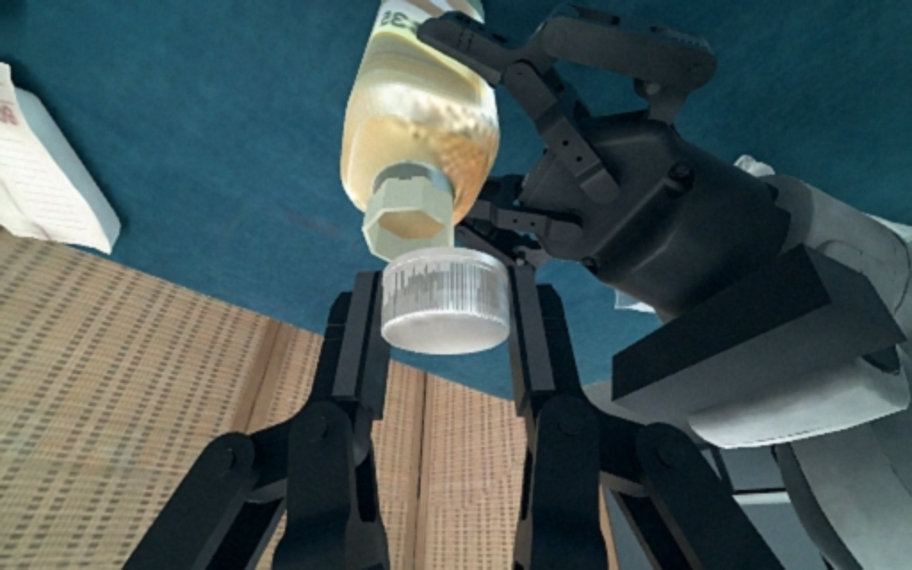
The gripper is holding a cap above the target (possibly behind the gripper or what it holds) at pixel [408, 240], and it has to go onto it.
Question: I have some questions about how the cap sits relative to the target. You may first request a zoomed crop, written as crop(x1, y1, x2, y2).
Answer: crop(340, 120, 610, 390)
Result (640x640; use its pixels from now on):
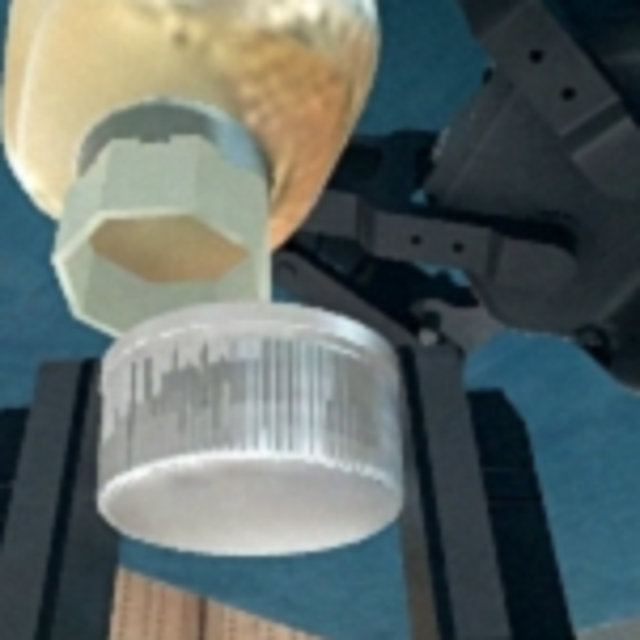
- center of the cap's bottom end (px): (251, 379)
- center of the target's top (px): (163, 286)
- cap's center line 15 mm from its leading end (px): (251, 492)
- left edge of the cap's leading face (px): (101, 373)
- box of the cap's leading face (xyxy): [102, 299, 400, 438]
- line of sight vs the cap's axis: 62 degrees
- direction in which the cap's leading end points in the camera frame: [-0.01, -0.89, 0.45]
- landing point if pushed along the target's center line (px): (254, 269)
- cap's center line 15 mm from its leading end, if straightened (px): (249, 484)
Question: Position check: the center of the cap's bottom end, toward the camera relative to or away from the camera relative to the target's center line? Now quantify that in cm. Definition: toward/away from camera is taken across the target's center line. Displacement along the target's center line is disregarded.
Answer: toward, 0.49 cm
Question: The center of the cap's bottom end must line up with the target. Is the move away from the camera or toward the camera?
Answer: away
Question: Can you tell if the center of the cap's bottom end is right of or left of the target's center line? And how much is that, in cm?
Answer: right, 1.24 cm
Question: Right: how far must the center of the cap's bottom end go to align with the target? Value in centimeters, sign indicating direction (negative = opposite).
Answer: -1.24
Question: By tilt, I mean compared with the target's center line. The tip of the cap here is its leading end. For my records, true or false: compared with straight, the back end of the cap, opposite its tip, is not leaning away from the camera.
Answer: False
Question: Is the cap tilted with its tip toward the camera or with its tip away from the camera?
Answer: It's tilted 9° with its tip toward the camera.
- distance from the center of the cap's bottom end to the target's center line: 1.34 cm
